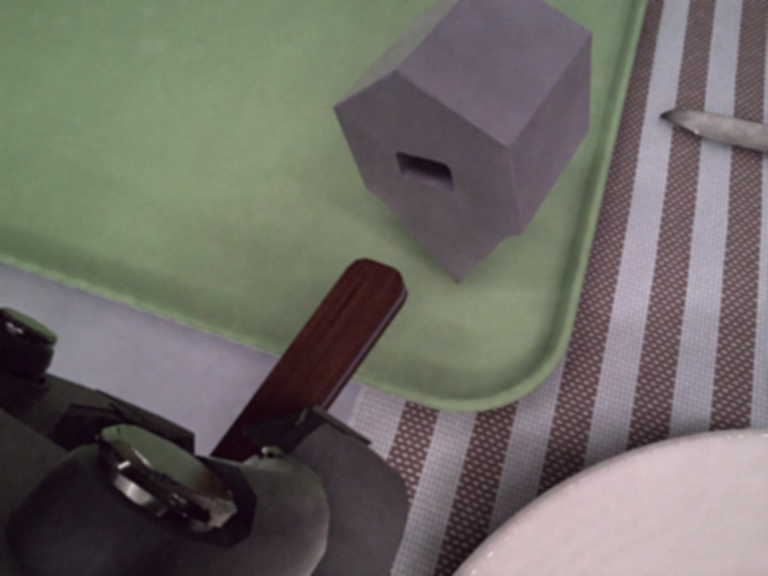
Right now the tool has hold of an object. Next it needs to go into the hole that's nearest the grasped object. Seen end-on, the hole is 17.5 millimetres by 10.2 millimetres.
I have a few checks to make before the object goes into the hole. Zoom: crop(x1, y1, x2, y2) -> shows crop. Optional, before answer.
crop(220, 70, 660, 510)
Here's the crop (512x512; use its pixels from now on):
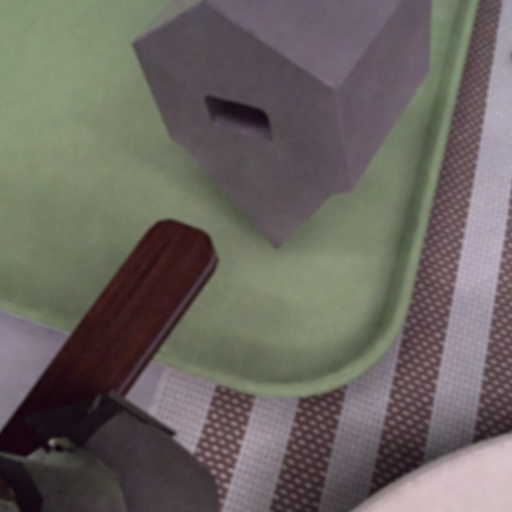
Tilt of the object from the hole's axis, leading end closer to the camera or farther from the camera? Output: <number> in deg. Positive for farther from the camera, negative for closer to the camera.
0.6
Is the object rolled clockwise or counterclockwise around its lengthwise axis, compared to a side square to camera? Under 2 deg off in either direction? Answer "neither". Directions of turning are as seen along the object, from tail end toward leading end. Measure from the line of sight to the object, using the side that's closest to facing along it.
counterclockwise
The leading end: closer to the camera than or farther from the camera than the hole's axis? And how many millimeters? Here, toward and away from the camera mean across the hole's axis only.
0 mm
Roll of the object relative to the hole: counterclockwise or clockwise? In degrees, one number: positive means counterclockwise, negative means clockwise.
-0.2
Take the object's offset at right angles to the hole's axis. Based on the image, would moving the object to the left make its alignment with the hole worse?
No
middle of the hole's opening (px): (238,118)
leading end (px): (193,233)
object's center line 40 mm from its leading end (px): (80,391)
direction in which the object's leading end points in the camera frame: [0.54, -0.76, 0.37]
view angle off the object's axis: 66.7 deg
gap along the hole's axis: 30 mm
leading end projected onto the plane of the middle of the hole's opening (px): (264,138)
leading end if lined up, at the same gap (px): (164,212)
